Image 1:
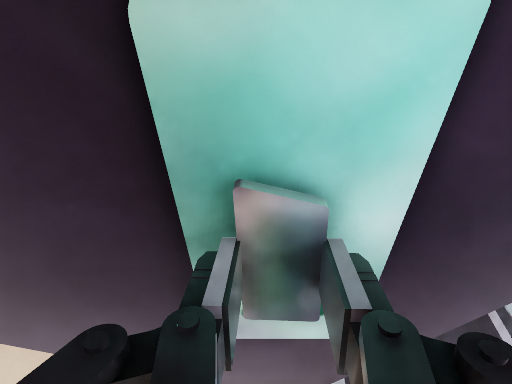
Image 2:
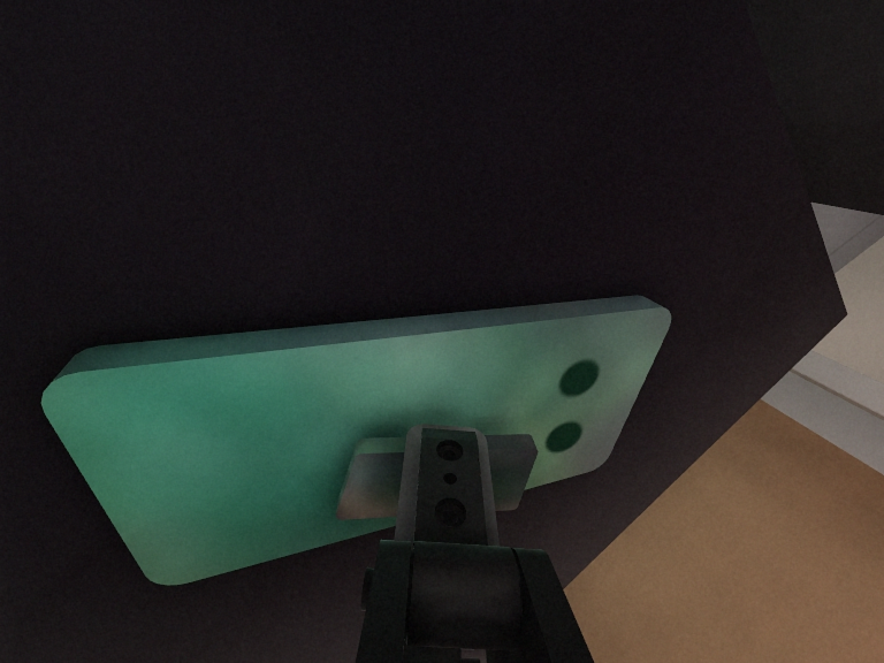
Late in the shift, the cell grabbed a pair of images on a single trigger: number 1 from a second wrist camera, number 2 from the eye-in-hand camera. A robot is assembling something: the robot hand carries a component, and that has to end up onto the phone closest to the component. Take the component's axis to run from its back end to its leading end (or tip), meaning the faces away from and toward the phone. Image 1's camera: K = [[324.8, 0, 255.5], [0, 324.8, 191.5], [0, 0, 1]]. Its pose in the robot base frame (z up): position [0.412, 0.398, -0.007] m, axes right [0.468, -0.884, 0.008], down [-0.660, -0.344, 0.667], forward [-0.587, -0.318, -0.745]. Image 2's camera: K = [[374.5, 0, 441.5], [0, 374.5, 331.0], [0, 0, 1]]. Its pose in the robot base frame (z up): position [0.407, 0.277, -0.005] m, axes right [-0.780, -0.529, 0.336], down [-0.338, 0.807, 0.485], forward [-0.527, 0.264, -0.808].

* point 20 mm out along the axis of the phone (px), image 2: (456, 490)
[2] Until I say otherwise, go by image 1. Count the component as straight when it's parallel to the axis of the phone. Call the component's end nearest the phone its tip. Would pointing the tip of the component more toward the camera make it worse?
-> No
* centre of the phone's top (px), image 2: (434, 439)
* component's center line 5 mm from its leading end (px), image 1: (281, 261)
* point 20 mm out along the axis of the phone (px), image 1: (295, 285)
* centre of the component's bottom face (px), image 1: (280, 252)
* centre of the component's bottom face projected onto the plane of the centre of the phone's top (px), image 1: (279, 235)
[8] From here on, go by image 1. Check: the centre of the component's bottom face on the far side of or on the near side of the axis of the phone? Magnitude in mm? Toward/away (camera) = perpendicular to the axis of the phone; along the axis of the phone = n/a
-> 3.4 mm to the near side
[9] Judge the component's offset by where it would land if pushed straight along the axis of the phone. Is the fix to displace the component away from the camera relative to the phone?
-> Yes
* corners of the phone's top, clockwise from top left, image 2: (24, 377), (679, 305), (610, 466), (151, 595)
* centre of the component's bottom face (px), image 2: (432, 470)
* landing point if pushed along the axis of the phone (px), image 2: (425, 451)
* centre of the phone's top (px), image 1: (290, 240)
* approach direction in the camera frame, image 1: [-0.01, -0.67, 0.74]
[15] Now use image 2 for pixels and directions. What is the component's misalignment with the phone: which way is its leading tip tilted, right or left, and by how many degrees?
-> Right, 13 degrees
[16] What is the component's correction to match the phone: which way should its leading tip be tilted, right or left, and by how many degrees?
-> Left, 13 degrees
